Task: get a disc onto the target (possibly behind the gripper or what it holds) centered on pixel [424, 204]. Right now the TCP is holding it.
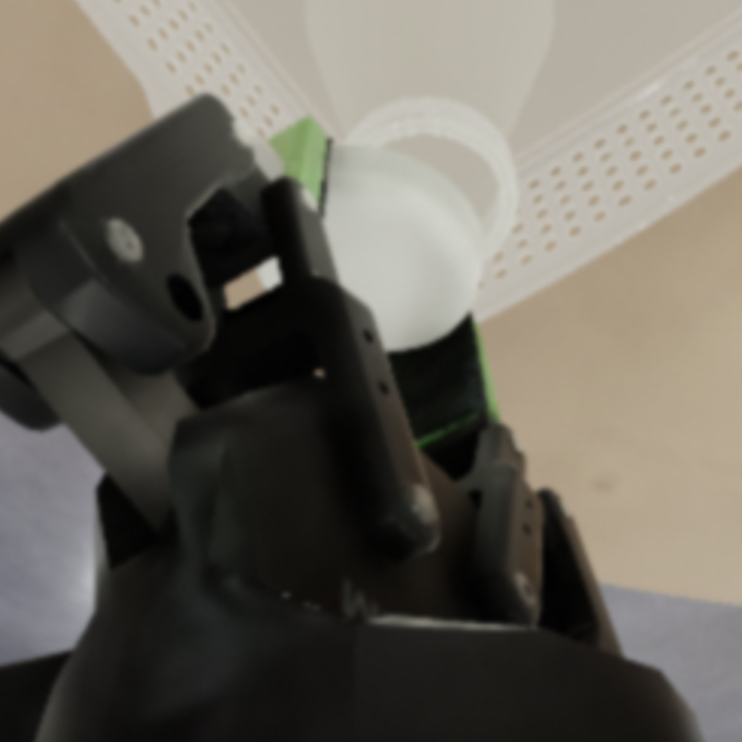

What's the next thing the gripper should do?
Tilt the disc's rear end 9° right and 8° towards the camera, pivoting on its leading end. Move the disc 11.4 mm right and 5.2 mm towards the camera. Then push it straight on.
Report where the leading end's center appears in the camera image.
[373, 236]
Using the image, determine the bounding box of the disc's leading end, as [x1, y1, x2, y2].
[268, 143, 485, 315]
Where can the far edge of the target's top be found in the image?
[416, 280]
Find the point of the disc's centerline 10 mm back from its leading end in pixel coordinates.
[363, 263]
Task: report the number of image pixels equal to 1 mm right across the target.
4.1
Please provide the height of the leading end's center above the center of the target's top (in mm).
8.2
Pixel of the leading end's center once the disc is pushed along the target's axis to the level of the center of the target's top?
[376, 218]
